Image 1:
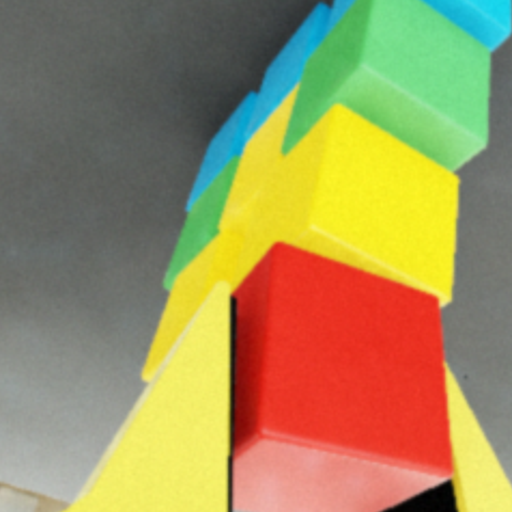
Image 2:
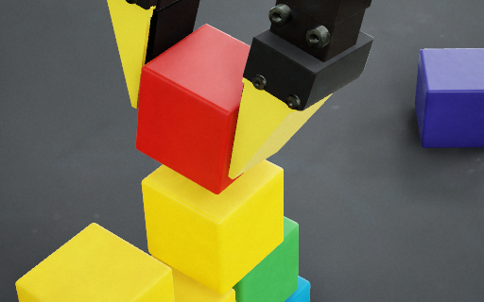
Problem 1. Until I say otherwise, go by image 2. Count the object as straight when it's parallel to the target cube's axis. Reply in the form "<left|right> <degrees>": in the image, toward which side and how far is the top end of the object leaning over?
right 8
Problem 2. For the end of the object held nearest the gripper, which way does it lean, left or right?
right
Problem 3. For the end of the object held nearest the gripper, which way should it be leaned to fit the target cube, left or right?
left
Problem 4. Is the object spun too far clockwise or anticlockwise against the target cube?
anticlockwise
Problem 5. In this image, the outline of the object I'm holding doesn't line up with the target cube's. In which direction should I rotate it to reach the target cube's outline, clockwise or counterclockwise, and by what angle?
Clockwise, 4°.
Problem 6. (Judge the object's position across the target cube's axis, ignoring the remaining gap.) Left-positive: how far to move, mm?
-1.3 mm
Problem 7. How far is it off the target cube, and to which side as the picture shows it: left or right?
1.3 mm to the left
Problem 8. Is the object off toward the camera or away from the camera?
away from the camera
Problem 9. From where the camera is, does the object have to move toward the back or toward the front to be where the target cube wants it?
front
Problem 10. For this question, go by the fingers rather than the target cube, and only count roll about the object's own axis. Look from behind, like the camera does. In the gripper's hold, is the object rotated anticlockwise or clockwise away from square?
It's rotated anticlockwise by 2 degrees.
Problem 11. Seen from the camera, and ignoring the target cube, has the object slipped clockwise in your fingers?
No
